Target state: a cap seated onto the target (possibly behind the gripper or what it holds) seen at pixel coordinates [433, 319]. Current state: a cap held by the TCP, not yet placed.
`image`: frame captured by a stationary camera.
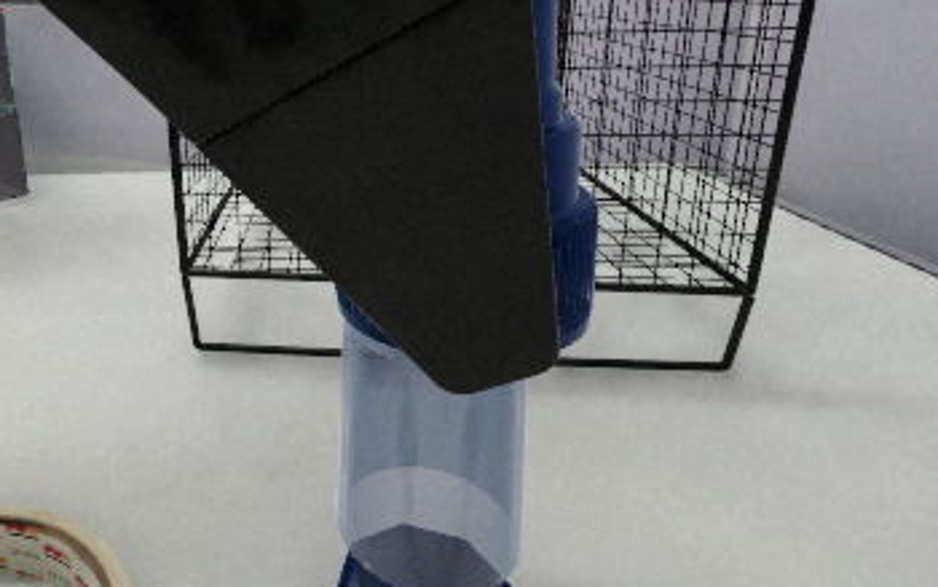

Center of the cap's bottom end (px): x=456, y=303
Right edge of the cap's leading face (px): x=588, y=312
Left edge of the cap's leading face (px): x=338, y=295
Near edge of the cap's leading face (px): x=456, y=363
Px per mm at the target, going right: 9.1
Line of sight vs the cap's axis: 65 degrees
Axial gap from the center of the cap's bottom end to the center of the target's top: 0.9 mm
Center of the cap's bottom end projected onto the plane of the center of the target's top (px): x=456, y=310
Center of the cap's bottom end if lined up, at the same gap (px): x=433, y=312
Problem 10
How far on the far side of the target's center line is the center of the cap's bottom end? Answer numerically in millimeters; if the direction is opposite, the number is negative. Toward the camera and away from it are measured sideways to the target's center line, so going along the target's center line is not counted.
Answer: 3.0
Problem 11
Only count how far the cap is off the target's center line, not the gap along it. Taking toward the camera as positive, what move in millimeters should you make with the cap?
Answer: 3.0 mm
